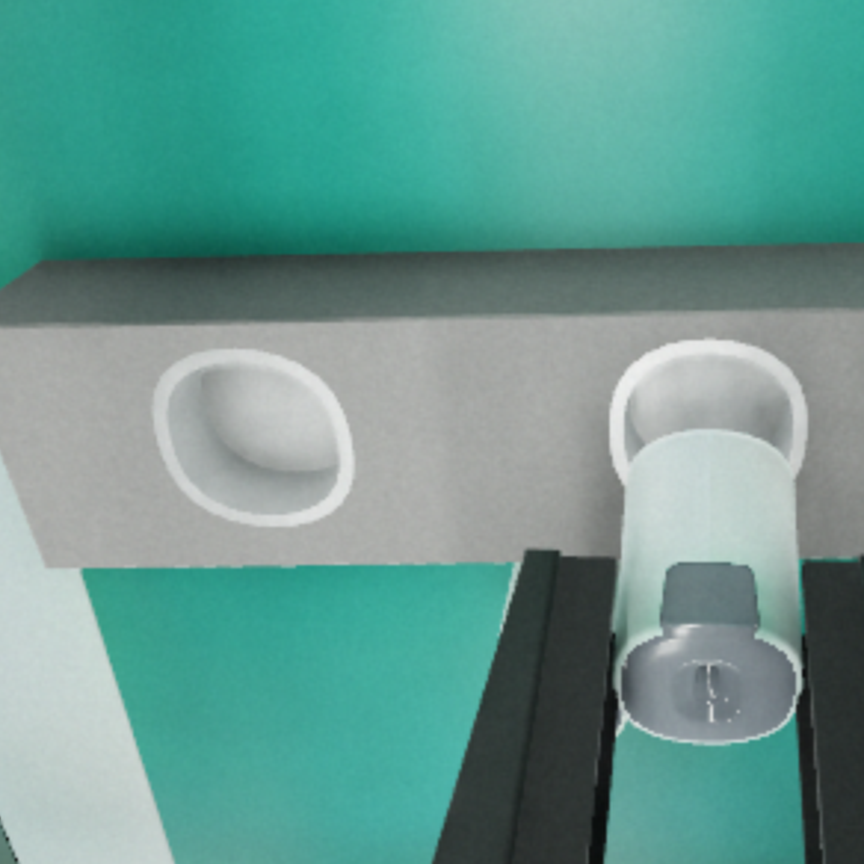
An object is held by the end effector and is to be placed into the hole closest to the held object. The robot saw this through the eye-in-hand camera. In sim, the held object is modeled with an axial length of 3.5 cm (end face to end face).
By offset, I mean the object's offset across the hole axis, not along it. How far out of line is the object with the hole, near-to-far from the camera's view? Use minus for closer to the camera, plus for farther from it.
+5 mm

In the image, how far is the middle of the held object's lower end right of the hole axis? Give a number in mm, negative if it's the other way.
0

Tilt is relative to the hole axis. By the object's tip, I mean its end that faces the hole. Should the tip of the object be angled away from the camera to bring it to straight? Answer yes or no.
yes

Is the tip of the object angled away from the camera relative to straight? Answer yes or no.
no

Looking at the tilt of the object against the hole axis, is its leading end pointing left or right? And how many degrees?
right, 1 deg

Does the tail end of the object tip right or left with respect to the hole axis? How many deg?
left, 1 deg

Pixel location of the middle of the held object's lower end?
(709, 494)

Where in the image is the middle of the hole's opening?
(708, 434)

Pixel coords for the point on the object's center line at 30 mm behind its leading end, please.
(707, 657)

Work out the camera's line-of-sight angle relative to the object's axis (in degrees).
48 deg

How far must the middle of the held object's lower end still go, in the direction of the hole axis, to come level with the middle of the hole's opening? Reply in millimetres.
10 mm

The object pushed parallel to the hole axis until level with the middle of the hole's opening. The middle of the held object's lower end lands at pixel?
(709, 457)

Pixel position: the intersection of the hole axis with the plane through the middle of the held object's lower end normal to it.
(708, 469)

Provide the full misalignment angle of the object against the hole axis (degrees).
11 deg
